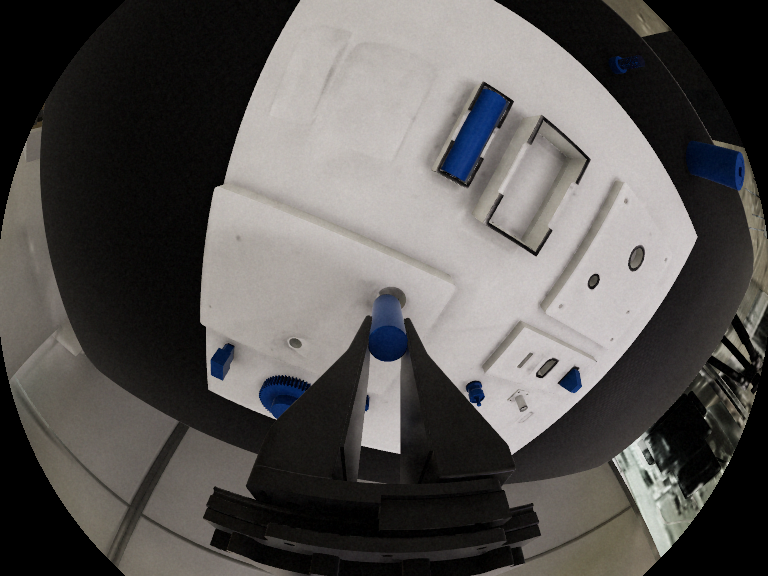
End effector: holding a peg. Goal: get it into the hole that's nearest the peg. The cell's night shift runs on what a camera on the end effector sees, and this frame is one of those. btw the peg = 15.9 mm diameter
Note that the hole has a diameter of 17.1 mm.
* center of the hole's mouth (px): (391, 300)
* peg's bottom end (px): (386, 307)
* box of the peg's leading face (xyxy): [372, 293, 400, 320]
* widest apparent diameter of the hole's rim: 30 px
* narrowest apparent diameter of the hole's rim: 26 px
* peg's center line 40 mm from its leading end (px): (387, 335)
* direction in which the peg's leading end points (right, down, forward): [0.00, -0.23, 0.97]
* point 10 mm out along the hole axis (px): (391, 309)
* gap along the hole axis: 4 mm
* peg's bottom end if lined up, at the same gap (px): (391, 304)
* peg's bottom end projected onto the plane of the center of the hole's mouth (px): (386, 303)
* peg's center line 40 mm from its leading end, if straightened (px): (386, 356)
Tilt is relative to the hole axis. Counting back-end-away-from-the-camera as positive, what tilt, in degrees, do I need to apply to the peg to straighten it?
15.4 degrees
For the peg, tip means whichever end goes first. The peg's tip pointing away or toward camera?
away
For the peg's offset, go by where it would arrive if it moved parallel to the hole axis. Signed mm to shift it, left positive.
-2 mm
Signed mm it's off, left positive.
2 mm
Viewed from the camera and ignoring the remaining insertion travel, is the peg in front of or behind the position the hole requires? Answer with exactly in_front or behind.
behind
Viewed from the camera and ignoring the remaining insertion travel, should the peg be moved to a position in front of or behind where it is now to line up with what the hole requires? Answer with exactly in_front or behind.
in_front
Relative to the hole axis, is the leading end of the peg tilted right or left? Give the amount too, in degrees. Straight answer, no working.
left, 1.1 degrees
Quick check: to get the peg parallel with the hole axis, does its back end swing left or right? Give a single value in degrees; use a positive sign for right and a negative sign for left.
-1.1
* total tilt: 15.4 degrees
